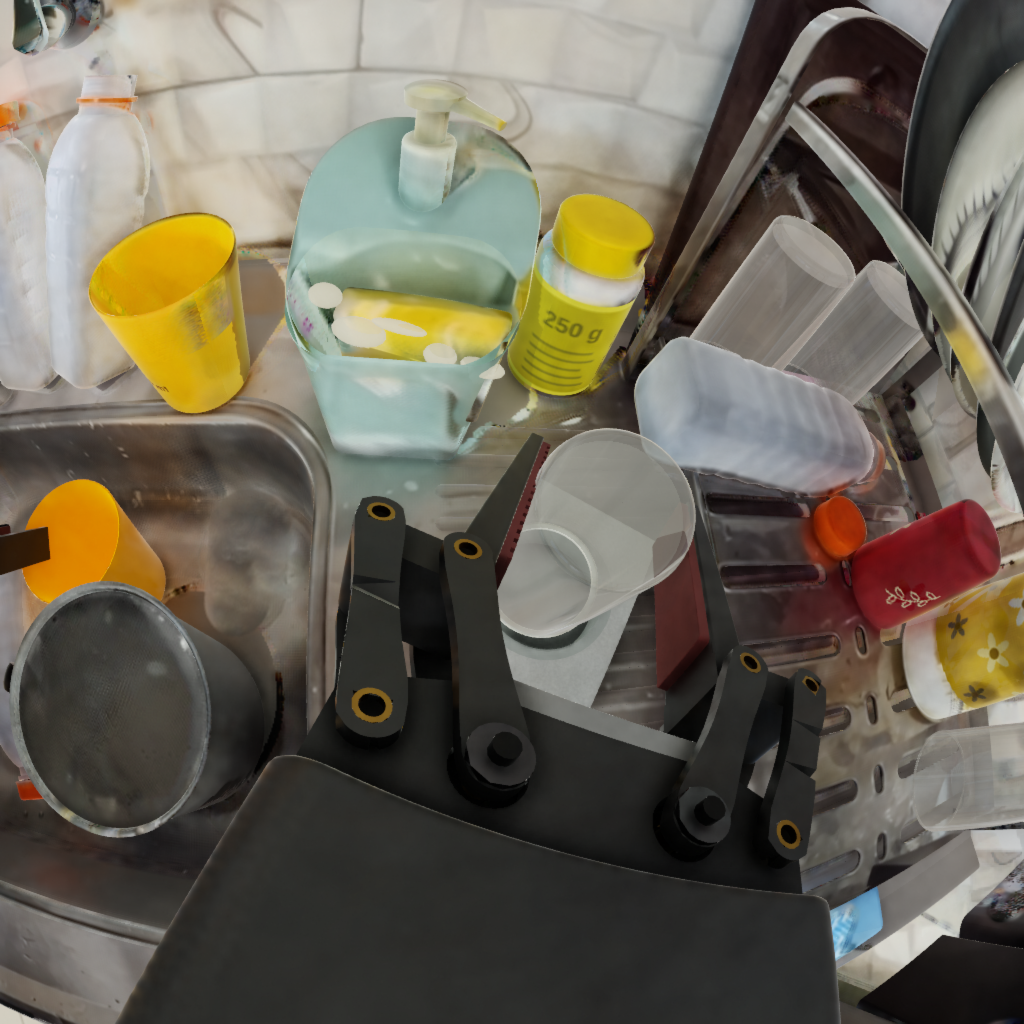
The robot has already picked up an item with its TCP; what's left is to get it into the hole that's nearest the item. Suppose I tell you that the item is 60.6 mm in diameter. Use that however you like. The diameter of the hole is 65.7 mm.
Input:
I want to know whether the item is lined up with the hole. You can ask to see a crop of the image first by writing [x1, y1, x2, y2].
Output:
[410, 320, 790, 700]
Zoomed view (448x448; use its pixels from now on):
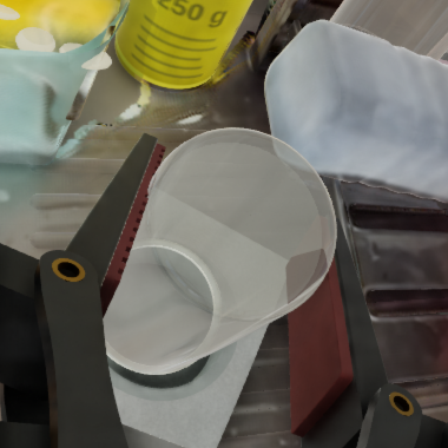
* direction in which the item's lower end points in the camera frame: [-0.13, 0.29, 0.95]

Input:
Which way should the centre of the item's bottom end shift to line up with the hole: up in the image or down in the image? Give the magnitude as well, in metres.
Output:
down, 0.003 m

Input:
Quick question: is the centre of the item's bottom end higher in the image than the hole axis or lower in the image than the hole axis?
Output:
higher
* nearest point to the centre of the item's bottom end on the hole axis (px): [162, 313]
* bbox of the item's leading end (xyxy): [85, 240, 220, 374]
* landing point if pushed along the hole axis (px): [151, 309]
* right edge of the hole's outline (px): [228, 319]

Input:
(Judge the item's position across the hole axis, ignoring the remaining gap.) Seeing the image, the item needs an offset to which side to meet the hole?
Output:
The right

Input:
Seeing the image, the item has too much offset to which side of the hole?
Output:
The left
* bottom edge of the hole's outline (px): [160, 388]
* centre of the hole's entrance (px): [159, 316]

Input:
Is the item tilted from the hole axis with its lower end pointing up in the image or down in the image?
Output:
up

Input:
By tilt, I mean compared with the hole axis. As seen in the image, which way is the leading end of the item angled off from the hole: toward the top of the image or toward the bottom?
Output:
top
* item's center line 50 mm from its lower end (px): [178, 283]

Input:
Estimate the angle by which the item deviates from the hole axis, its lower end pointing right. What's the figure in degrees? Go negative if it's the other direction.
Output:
4

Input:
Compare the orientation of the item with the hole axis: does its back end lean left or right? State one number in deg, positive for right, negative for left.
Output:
-4
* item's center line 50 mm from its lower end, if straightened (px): [187, 267]
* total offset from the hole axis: 0.005 m
